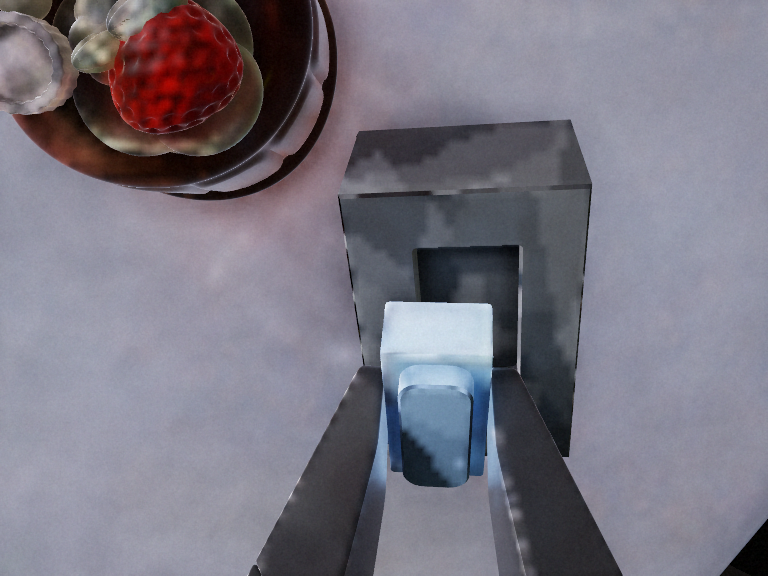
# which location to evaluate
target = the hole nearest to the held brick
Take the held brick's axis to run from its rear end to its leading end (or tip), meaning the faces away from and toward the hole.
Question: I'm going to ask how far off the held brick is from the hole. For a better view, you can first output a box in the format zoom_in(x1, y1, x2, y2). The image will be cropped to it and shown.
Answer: zoom_in(240, 196, 620, 576)
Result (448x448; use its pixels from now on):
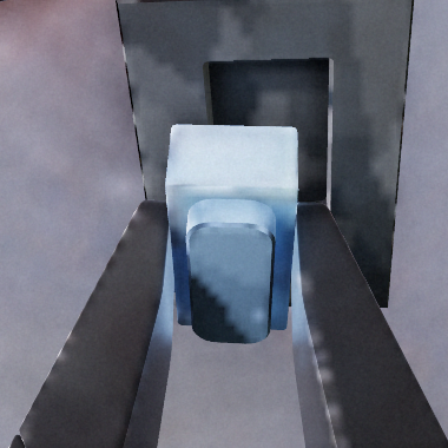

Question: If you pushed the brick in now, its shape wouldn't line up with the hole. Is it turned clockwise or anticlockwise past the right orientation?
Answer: It's turned clockwise past it.

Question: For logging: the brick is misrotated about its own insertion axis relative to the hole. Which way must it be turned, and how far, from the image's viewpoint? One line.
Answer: counterclockwise 3 degrees

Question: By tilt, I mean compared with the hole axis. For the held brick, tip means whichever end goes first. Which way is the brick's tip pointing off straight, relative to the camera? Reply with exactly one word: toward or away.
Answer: toward

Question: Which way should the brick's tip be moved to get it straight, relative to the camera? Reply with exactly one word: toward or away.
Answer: away

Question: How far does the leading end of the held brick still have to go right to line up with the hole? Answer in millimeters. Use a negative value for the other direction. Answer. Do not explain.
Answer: 5

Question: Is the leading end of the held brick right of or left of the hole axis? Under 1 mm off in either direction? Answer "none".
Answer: Left
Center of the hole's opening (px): (270, 154)
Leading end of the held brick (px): (233, 204)
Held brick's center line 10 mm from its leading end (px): (231, 263)
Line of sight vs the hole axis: 38 degrees
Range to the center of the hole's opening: 12.3 cm
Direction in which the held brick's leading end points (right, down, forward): [0.09, -0.69, 0.72]
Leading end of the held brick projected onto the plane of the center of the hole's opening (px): (236, 152)
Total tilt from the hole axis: 9 degrees
